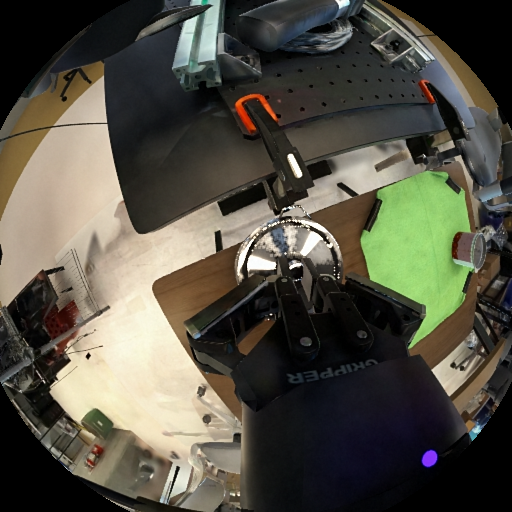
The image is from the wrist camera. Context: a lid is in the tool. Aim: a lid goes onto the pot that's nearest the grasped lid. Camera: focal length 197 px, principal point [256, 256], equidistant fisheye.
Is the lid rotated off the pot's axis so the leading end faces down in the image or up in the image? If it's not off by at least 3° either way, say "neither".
Down

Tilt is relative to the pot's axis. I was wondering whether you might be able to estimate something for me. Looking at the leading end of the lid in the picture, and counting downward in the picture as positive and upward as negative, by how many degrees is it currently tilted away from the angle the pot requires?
+10.7°

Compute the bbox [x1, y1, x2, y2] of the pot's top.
[235, 223, 322, 309]

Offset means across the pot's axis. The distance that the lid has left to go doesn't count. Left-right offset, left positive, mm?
-7 mm

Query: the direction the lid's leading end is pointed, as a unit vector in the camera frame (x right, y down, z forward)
[0.01, 0.03, 1.00]

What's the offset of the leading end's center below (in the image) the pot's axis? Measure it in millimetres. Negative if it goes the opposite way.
-8

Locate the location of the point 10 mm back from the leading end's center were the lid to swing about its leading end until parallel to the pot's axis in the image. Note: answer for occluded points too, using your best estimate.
[294, 272]

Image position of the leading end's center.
[292, 270]

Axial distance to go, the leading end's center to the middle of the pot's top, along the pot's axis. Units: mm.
Unclear when looking along the axis: probably 22 to 45 mm. A look from the side would help.

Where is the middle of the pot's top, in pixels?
[279, 268]

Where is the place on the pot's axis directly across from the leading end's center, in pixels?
[284, 278]

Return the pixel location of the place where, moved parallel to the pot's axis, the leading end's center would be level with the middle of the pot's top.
[286, 261]

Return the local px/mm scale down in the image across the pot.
0.9

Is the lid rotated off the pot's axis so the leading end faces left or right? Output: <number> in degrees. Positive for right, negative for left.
0.0

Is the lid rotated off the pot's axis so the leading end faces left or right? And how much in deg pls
0.0°
